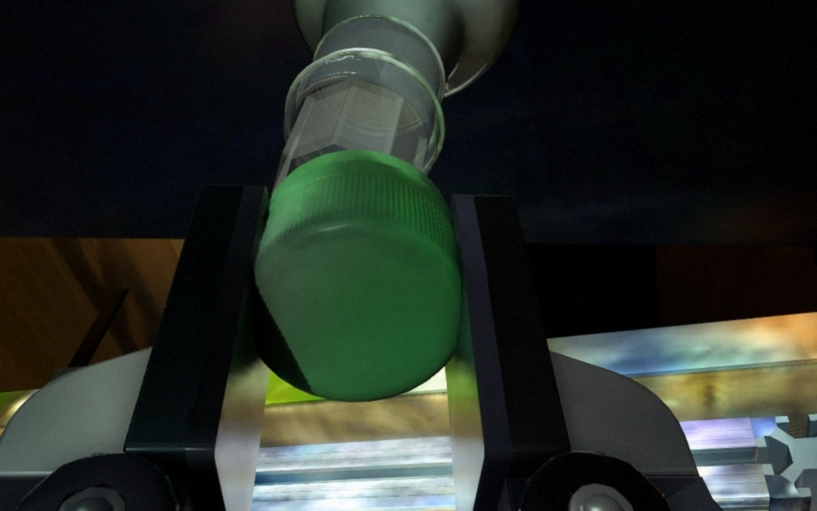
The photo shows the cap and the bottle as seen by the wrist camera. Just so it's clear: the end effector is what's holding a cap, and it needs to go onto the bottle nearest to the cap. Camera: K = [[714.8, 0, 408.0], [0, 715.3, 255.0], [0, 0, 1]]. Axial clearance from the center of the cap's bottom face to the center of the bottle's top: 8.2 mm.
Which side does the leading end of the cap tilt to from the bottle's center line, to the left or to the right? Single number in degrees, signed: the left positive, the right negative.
6

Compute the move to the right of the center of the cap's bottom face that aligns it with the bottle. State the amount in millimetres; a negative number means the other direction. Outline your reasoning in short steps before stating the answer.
Leading end at [358, 237], bottle at [342, 197]
Gap along the axis ≈ 8.2 mm
Pushed straight on, it lands at [368, 198]
Its miss has a component of 25.1 px to the right
Scale that way ≈ 7.16 px/mm
Offset = 25.1 / 7.16 = 3.5 mm
=> -3.5

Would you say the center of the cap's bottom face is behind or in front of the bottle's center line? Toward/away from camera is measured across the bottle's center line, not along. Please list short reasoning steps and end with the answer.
Leading end at [358, 237], bottle at [342, 197]
Gap along the axis ≈ 8.2 mm
Pushed straight on, it lands at [368, 198]
Its miss has a component of 6.4 px toward the viewer
Scale that way ≈ 5.43 px/mm
Offset = 6.4 / 5.43 = 1.2 mm
=> in front

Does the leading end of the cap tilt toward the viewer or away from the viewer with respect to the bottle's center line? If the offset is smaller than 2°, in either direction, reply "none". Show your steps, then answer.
If it were straight, the cap would be seen about 43° from end-on
It's seen about 30° from end-on
Its tail end leans 43 - 30 = 13° toward the viewer, so its leading end points away from the viewer
=> away
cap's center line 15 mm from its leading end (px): [357, 303]
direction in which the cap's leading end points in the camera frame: [-0.05, -0.52, 0.85]
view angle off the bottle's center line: 41°
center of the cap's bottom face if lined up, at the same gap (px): [331, 235]
